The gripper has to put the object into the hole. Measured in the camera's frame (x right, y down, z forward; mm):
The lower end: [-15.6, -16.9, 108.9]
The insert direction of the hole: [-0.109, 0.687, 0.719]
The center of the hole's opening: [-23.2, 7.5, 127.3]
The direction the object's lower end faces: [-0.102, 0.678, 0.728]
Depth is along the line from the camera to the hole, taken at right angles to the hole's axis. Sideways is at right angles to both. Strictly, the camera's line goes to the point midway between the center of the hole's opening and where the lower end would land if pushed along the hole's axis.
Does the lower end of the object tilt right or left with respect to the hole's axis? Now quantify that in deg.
0°
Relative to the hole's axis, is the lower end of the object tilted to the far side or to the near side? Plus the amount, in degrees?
far side, 1°
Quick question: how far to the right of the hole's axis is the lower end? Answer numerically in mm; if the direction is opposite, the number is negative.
4.9
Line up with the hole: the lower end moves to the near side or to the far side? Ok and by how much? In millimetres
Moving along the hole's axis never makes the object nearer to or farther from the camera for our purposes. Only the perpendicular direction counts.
near side, 4.4 mm
